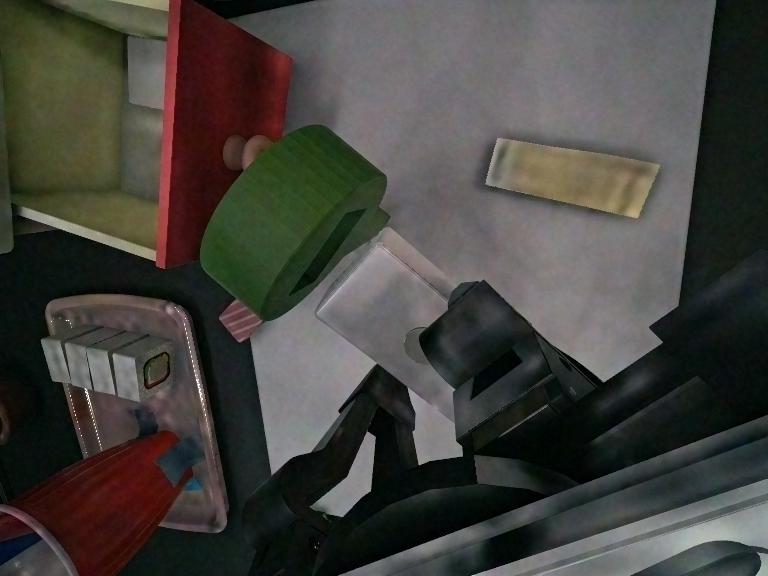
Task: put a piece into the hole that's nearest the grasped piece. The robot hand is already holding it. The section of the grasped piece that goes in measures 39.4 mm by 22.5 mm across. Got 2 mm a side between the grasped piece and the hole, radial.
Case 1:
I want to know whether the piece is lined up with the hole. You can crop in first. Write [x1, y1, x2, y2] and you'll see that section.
[220, 150, 460, 390]
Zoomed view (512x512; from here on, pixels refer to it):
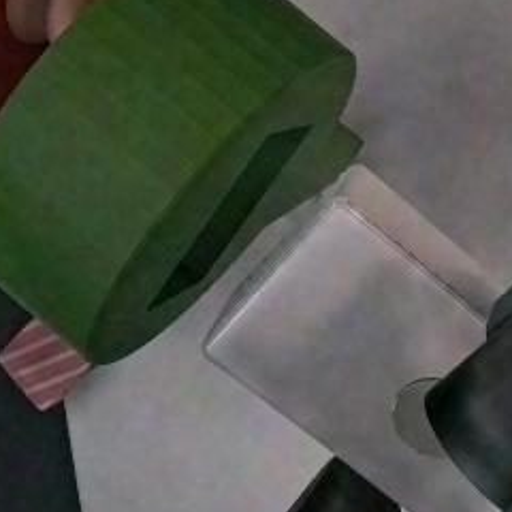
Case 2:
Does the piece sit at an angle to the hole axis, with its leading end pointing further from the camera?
no
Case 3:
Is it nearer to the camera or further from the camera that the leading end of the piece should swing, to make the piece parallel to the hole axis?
further
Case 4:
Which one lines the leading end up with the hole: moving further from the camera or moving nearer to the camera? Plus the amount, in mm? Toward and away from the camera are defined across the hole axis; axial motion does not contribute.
16 mm further
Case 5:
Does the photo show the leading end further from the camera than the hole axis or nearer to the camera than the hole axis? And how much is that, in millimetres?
16 mm nearer
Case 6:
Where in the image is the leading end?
(275, 251)
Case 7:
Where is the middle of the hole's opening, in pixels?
(231, 215)
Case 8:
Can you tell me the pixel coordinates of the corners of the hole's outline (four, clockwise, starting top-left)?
(268, 134), (315, 122), (202, 280), (143, 313)
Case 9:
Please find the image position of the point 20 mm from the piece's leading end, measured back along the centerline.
(360, 321)
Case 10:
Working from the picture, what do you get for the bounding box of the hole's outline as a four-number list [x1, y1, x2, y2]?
[143, 122, 315, 313]
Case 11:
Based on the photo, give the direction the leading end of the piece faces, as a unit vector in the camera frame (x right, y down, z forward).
[-0.76, -0.63, -0.19]
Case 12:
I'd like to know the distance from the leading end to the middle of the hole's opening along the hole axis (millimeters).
13
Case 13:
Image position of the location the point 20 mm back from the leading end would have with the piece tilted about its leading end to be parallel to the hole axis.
(362, 324)
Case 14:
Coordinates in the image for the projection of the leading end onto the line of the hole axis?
(283, 259)
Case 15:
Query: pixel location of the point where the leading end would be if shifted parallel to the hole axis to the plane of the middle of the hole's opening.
(217, 203)
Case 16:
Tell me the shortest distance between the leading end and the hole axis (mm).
16
